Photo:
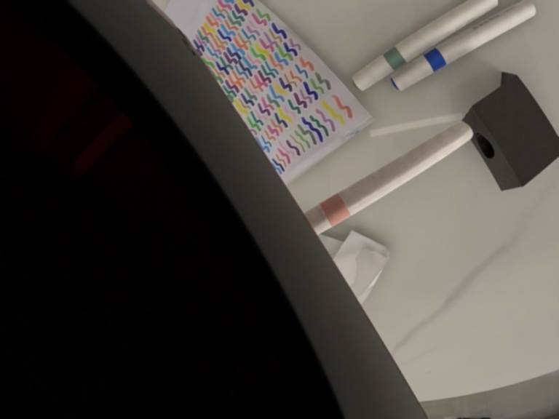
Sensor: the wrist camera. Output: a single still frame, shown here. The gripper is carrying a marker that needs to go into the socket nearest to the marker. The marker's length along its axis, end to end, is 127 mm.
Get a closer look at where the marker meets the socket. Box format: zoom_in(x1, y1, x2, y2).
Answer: zoom_in(380, 40, 530, 190)
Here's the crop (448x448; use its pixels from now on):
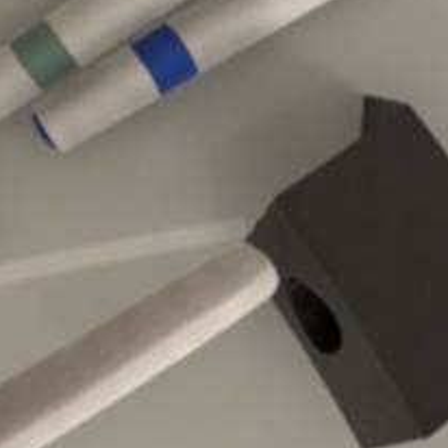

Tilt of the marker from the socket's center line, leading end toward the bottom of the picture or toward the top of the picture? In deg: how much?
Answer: 1° down

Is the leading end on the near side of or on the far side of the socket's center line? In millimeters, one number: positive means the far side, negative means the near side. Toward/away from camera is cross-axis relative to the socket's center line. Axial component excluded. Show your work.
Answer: Leading end at (258, 268), socket at (314, 317)
Gap along the axis ≈ 10.9 mm
Pushed straight in, it lands at (297, 241)
Its miss has a component of 27.5 px to the near side
Scale that way ≈ 1.92 px/mm
Offset = 27.5 / 1.92 = 14.3 mm
=> -14.3

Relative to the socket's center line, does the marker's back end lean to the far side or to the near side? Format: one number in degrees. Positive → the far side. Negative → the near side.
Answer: -10
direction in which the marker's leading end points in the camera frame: [0.85, -0.50, -0.16]
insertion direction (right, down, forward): [0.79, -0.52, -0.32]
